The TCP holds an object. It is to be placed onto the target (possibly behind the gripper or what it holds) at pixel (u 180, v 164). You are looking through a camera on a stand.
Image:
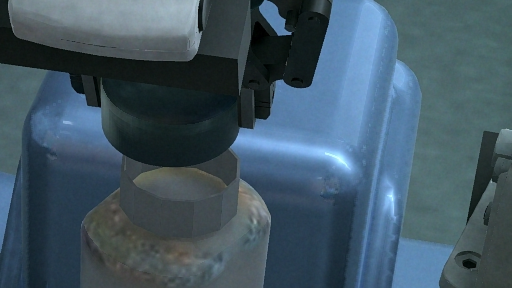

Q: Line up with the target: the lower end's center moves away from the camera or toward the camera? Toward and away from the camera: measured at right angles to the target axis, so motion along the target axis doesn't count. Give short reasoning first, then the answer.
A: Lower end at (170, 122), target at (180, 164)
Gap along the axis ≈ 30.0 mm
Pushed straight on, it lands at (167, 176)
Its miss has a component of 12.6 px toward the camera
Scale that way ≈ 1.34 px/mm
Offset = 12.6 / 1.34 = 9.4 mm
Final answer: away

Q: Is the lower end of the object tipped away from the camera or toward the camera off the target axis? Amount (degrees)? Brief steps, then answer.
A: Lower end at (170, 122)
10 mm back along its center line: (171, 104)
If it were straight, that would be at (171, 103)
The difference has a component of 1.0 px toward the camera
At about 1.32 px/mm, that's 1.0 / 1.32 = 0.8 mm
Its tail end leans asin(0.8 / 10) = 5° that way, so its lower end points away from the camera
Final answer: 5° away

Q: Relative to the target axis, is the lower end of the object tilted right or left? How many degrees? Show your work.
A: Lower end at (170, 122)
10 mm back along its center line: (171, 104)
If it were straight, that would be at (171, 103)
The difference has a component of 0.4 px left
At about 2.3 px/mm, that's 0.4 / 2.3 = 0.2 mm
Its tail end leans asin(0.2 / 10) = 1° that way, so its lower end points right
Final answer: 1° right
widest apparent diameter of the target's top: 120 px
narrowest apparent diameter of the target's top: 72 px
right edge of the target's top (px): (241, 168)
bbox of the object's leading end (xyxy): [101, 79, 240, 167]
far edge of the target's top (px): (182, 129)
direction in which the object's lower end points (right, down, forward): [-0.05, 0.76, 0.65]
